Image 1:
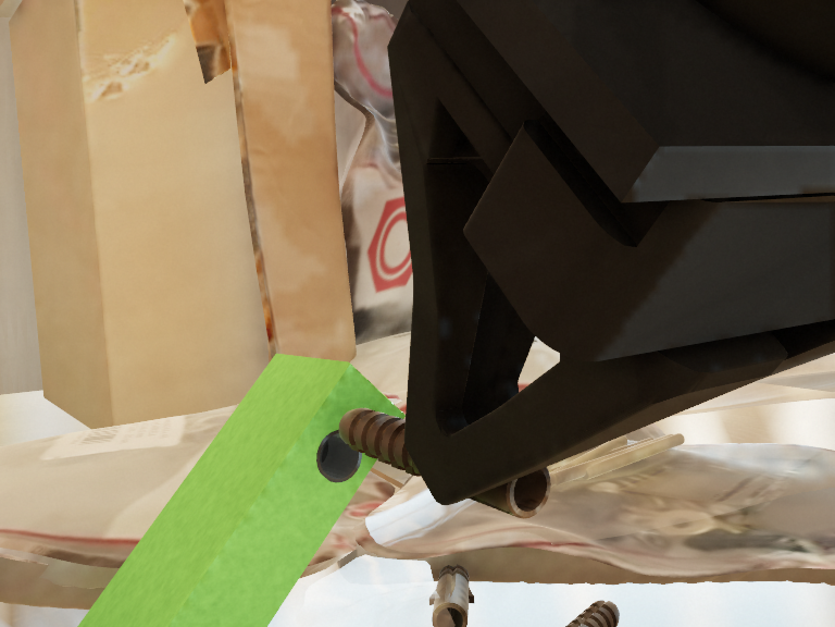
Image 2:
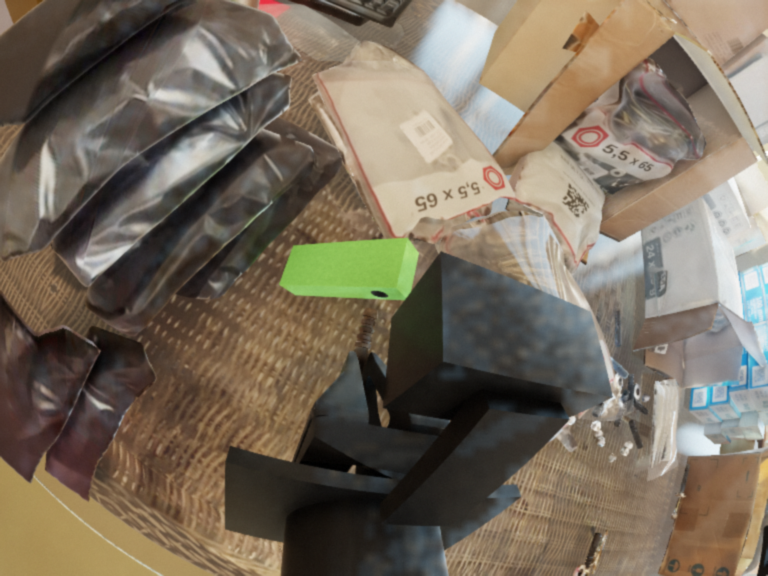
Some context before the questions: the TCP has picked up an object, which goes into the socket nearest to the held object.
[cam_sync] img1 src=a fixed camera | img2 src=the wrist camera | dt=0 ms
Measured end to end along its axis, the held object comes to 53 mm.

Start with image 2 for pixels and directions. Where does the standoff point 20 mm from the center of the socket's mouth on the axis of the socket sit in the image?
[372, 323]
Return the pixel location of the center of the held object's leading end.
[371, 309]
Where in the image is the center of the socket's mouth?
[379, 294]
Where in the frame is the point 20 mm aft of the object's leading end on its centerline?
[363, 341]
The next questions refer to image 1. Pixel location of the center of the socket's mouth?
[339, 456]
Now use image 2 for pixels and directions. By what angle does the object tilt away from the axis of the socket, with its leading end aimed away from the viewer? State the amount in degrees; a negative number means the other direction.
-5
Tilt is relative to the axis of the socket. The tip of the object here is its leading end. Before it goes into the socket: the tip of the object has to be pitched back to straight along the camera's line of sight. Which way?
Away from the lens
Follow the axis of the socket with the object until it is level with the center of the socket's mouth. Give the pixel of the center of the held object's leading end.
[376, 288]
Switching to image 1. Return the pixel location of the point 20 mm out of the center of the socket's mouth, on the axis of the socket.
[390, 469]
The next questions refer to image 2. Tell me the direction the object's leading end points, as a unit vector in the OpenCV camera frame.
[0.23, -0.94, 0.26]
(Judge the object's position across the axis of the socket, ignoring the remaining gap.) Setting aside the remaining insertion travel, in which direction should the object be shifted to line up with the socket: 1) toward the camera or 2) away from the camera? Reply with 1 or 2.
2
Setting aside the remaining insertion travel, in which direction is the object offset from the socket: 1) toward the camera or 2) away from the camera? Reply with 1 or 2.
1
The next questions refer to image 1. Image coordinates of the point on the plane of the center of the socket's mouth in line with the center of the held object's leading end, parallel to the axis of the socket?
[319, 419]
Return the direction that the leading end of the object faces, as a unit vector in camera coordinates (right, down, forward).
[-0.60, -0.11, 0.79]
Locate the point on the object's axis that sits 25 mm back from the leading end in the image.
[427, 453]
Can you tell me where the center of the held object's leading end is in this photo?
[352, 426]
